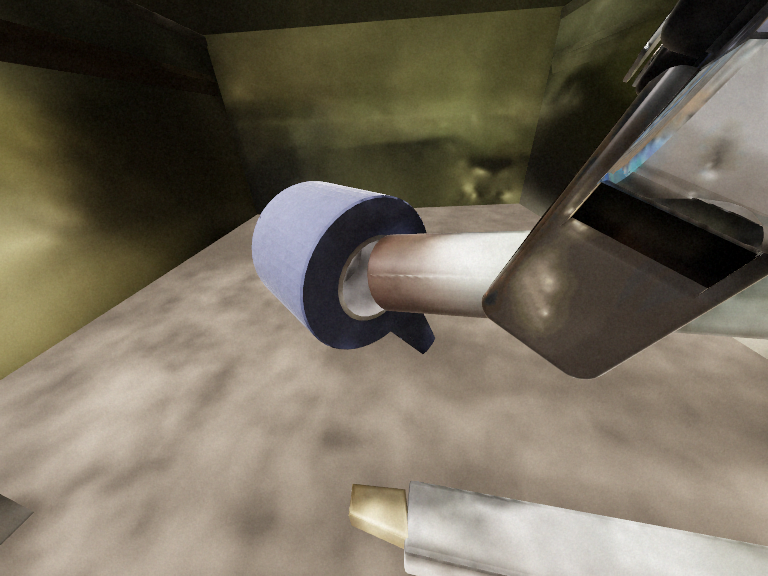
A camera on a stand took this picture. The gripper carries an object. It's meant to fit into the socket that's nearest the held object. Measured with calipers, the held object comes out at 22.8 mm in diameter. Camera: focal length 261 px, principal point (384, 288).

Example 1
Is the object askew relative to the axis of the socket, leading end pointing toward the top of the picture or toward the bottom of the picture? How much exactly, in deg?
down, 19 degrees

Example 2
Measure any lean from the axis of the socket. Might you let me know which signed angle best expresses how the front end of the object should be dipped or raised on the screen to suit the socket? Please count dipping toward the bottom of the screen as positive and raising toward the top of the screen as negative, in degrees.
-19°
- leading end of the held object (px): (392, 273)
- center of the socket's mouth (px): (377, 279)
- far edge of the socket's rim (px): (399, 290)
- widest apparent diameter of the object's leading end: 76 px
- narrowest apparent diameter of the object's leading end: 47 px
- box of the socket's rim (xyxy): [342, 239, 405, 316]
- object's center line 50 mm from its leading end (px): (611, 280)
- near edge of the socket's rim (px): (348, 265)
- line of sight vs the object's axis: 52 degrees
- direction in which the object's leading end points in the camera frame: [-0.77, -0.06, 0.64]
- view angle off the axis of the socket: 47 degrees
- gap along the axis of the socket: 5 mm
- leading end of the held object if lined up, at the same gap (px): (386, 285)
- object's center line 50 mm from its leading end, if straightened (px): (584, 367)
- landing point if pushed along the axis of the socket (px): (382, 268)
